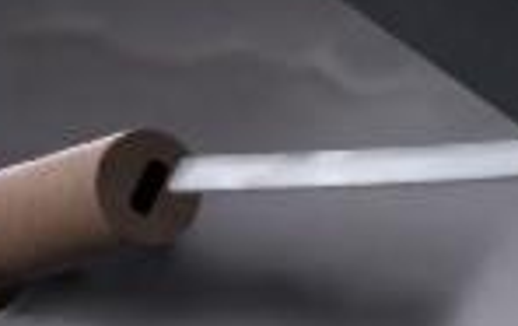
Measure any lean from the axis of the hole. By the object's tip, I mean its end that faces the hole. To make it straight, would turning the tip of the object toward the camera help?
No
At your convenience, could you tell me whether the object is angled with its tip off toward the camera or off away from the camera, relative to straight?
Toward
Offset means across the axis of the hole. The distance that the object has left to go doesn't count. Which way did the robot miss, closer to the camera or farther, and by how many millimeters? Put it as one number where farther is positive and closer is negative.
+1.8 mm
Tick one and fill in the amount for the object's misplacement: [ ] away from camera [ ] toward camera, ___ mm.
Away from camera, 1.8 mm
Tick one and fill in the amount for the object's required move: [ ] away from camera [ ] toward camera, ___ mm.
Toward camera, 1.8 mm
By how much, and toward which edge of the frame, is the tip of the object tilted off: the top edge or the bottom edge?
5.7° toward the top edge
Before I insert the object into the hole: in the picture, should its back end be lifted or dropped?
Lifted
